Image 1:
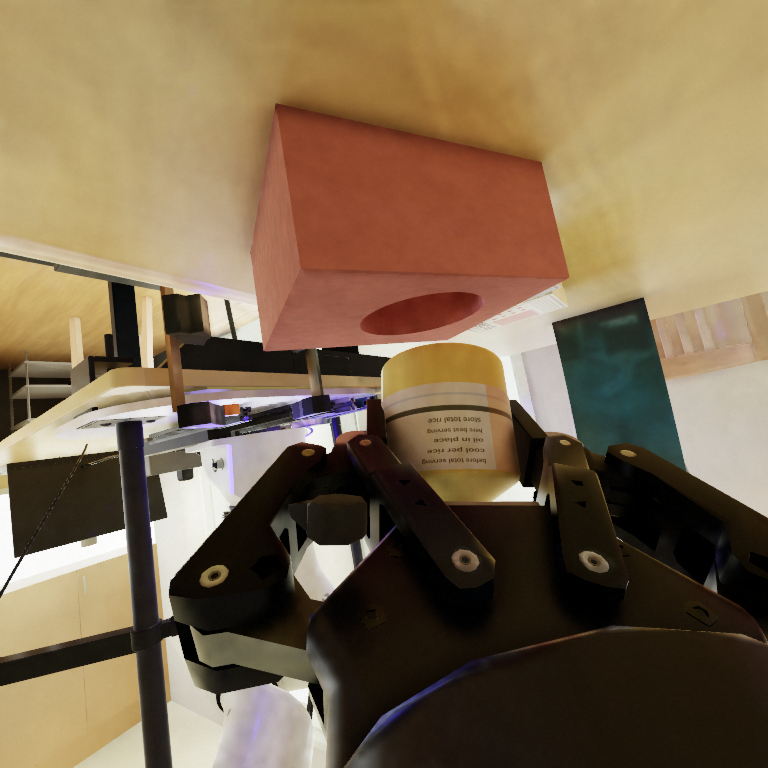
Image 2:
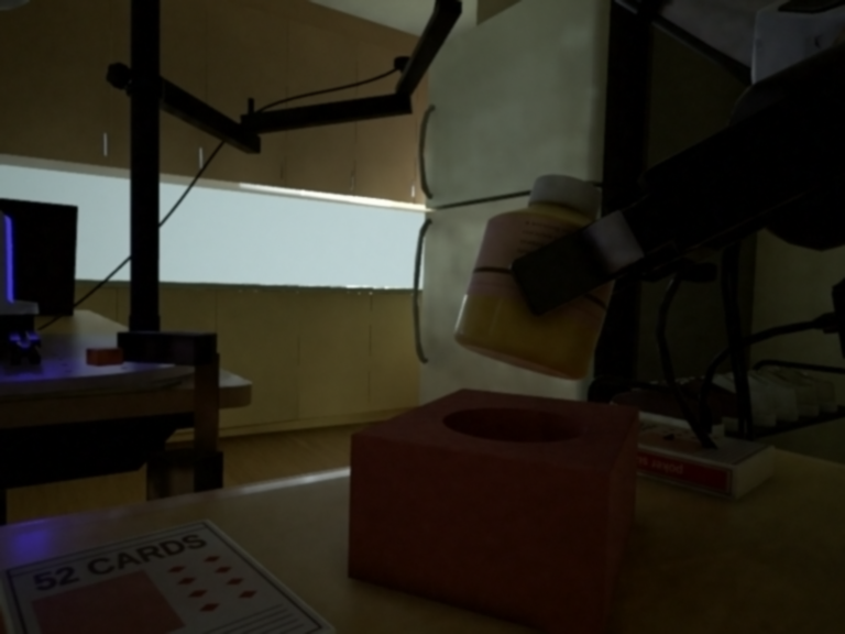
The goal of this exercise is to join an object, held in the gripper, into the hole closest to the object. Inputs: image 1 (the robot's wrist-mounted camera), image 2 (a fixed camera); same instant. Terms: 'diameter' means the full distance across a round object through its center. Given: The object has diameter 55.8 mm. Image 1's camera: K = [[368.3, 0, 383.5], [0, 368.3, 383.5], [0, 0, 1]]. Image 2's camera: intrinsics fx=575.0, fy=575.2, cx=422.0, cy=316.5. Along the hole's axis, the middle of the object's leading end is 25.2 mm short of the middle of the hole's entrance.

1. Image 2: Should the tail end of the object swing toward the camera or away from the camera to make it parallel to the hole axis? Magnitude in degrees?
Toward, 11.5 deg
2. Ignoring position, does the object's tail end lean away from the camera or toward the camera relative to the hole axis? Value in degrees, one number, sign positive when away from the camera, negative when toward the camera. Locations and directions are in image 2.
11.5
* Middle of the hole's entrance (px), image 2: (513,423)
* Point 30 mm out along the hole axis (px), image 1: (433,379)
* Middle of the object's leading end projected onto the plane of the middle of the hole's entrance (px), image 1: (430,315)
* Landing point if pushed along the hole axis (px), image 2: (514,425)
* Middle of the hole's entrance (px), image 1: (421,316)
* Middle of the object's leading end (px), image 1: (440,367)
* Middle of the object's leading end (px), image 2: (516,362)
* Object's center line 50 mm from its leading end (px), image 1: (449,478)
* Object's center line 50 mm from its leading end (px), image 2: (551,244)
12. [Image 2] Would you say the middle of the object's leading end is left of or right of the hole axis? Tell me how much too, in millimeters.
Right, 0.4 mm
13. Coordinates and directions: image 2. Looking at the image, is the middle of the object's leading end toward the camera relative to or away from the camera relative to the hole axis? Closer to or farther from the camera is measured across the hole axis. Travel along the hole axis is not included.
Toward
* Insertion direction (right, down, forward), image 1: [-0.17, -0.98, 0.12]
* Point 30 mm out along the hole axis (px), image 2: (516,349)
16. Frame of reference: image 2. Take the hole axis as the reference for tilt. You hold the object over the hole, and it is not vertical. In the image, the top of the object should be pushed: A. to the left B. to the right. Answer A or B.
A
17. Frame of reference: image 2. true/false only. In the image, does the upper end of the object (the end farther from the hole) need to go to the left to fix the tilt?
true
